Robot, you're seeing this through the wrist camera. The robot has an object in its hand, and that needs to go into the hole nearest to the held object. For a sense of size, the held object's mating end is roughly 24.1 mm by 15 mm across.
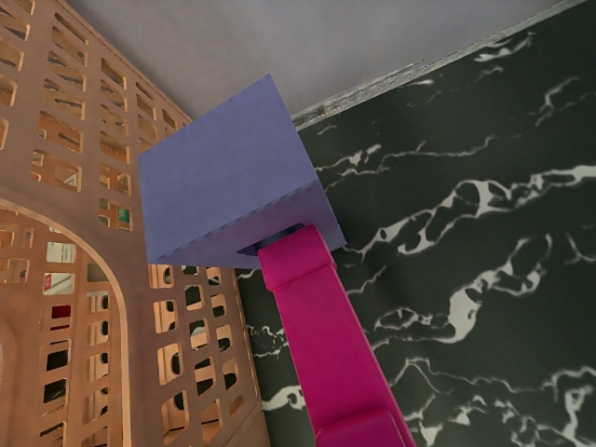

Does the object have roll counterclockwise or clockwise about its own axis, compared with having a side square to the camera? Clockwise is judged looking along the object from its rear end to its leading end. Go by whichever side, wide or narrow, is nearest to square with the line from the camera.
counterclockwise

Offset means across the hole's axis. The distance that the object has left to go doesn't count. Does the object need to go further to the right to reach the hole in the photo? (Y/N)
N

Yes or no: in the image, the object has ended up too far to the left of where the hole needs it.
No

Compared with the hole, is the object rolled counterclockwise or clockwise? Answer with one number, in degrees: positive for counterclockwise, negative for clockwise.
-1.3

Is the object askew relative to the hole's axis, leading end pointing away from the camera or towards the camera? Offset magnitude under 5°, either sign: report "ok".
away

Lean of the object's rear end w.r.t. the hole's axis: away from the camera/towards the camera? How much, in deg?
towards, 9.4°

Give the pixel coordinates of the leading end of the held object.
(290, 242)

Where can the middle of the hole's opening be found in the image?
(276, 241)

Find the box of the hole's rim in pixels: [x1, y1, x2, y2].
[233, 221, 312, 256]

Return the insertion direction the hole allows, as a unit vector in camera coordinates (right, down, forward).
[-0.34, -0.88, 0.33]

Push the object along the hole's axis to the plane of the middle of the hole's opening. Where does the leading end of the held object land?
(288, 237)

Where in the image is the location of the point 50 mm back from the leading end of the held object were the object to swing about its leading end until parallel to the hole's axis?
(343, 388)

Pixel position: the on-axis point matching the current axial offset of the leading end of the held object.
(277, 246)

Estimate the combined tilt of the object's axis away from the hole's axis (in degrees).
9.4°
